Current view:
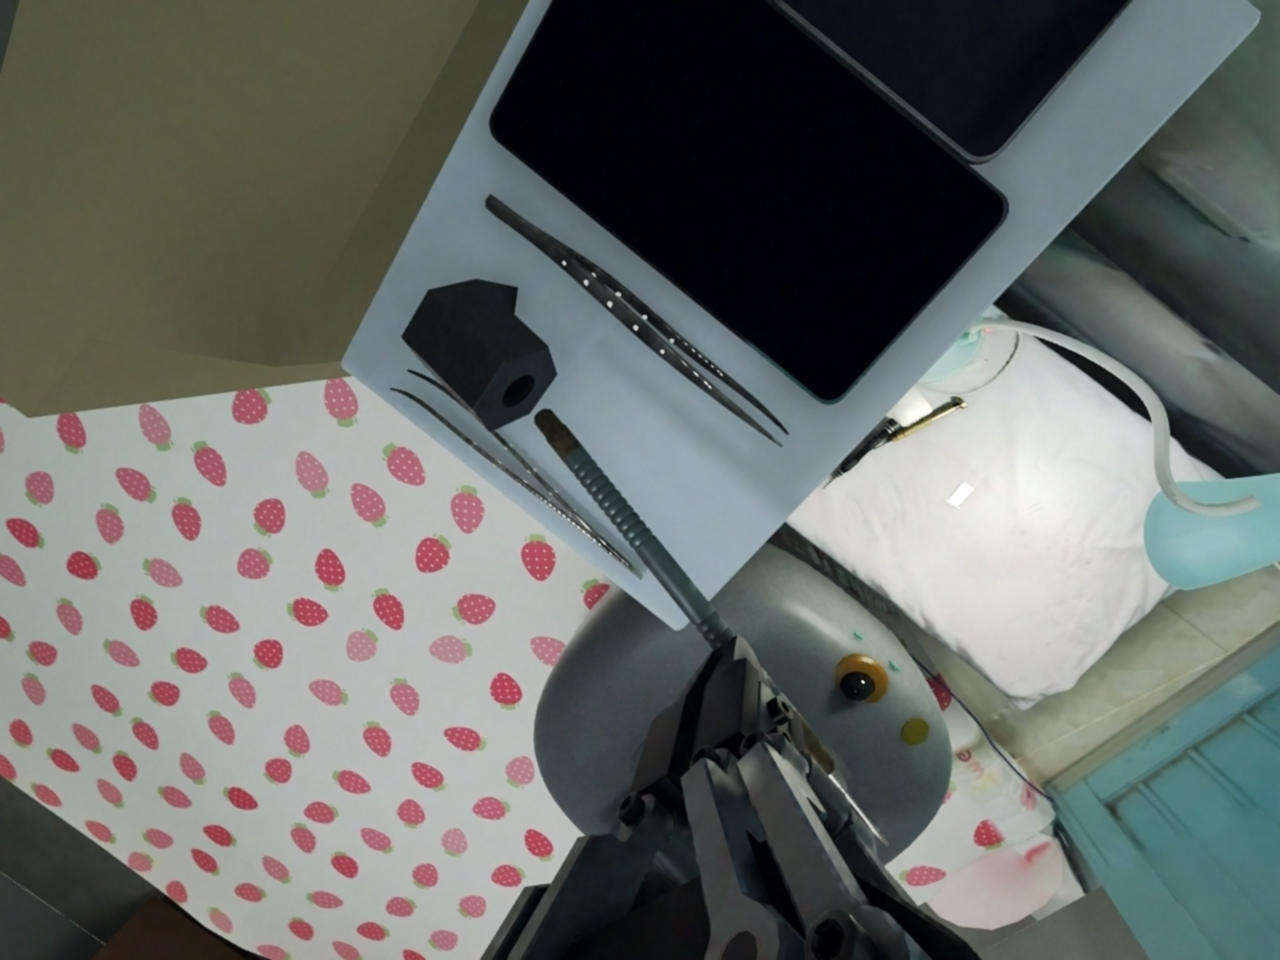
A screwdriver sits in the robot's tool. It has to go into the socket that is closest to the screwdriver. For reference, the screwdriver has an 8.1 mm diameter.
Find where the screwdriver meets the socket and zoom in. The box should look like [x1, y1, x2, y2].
[470, 340, 630, 500]
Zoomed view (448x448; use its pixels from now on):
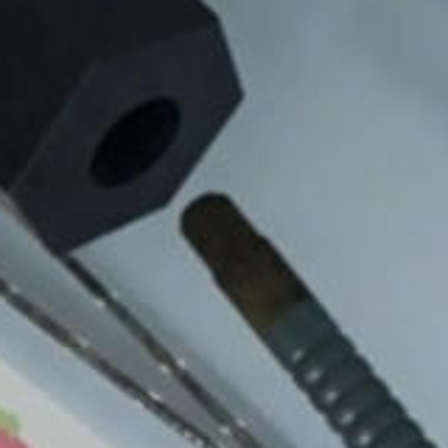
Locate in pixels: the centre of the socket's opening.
[136, 143]
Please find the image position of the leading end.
[198, 206]
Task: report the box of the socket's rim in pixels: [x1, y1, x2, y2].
[90, 96, 181, 188]
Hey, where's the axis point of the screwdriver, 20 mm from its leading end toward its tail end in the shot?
[300, 333]
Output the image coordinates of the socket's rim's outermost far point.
[156, 162]
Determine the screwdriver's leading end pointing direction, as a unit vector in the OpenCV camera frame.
[-0.63, -0.76, 0.16]
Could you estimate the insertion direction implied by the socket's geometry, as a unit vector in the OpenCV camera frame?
[-0.71, -0.68, 0.22]
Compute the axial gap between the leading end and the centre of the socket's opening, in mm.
7.4
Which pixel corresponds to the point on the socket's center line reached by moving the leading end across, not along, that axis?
[178, 184]
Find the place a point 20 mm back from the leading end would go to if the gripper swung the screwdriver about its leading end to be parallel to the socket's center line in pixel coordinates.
[312, 318]
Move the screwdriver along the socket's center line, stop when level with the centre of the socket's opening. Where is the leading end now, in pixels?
[157, 167]
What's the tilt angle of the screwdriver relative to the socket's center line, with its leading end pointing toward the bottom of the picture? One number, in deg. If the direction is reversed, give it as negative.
-7
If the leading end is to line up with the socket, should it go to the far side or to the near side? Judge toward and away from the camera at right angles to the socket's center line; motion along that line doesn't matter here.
Near side
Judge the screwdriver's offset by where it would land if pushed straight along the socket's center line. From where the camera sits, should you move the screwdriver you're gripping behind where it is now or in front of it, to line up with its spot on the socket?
In front
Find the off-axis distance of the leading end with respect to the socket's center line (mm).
7.7
